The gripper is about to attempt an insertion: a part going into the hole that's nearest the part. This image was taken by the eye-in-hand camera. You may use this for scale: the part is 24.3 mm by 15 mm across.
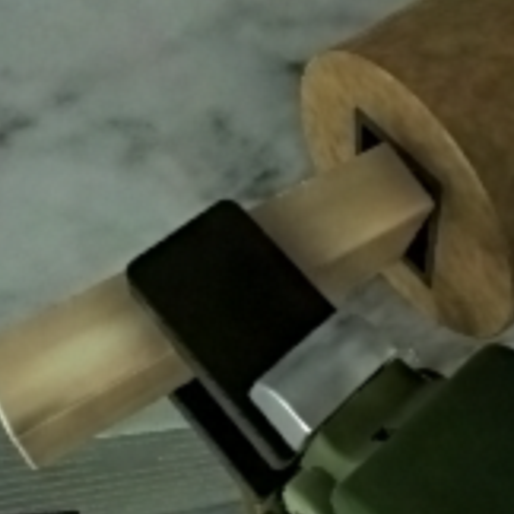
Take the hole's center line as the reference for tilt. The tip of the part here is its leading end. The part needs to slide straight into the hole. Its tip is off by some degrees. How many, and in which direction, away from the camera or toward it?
6 degrees, away from the camera.

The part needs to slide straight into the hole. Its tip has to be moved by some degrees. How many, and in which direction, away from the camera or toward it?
6 degrees, toward the camera.

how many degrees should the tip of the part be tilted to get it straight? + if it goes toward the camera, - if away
+6°

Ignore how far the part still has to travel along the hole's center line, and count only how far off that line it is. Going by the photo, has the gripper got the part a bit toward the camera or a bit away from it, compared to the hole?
A bit toward the camera, 7.2 mm.

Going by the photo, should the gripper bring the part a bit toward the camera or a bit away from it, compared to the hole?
A bit away from the camera, 7.2 mm.

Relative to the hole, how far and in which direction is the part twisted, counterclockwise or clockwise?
It's twisted 13° clockwise.

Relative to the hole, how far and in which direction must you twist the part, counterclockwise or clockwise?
Twist it 13° counterclockwise.

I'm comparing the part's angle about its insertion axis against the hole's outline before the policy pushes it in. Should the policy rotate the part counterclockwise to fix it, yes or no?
Yes.

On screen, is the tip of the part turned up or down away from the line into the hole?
down

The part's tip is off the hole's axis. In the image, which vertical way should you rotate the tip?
Up

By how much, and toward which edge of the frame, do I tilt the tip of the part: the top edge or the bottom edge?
4° toward the top edge
